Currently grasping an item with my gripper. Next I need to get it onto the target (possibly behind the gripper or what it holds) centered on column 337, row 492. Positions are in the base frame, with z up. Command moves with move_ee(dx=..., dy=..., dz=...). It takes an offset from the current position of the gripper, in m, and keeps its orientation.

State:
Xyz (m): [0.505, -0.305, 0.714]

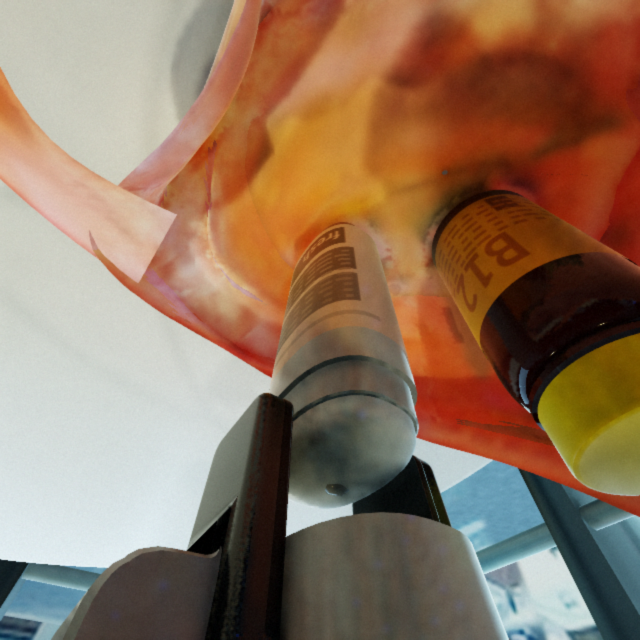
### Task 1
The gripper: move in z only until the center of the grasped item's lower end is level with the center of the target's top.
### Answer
move_ee(dx=0.000, dy=0.000, dz=-0.017)
